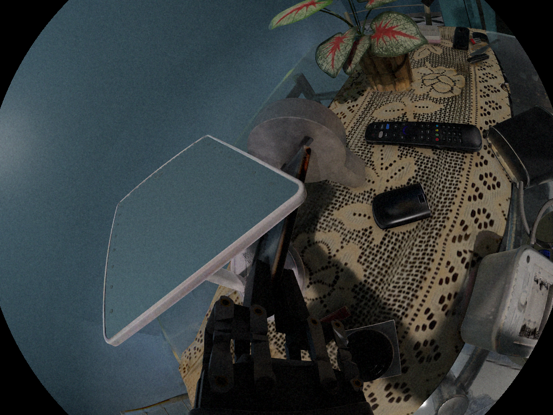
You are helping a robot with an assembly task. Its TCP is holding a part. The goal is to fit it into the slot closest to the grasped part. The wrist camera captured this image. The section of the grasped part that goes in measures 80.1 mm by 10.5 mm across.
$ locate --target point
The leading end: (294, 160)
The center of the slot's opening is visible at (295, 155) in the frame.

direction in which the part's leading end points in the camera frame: [0.25, -0.88, 0.39]

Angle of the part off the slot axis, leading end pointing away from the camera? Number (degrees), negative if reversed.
0
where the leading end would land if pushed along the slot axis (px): (295, 155)

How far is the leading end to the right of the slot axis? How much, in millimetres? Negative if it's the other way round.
0

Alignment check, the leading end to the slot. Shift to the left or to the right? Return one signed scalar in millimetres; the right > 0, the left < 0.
0
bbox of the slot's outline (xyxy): [281, 135, 312, 171]

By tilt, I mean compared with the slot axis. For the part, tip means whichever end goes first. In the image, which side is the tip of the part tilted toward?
Right
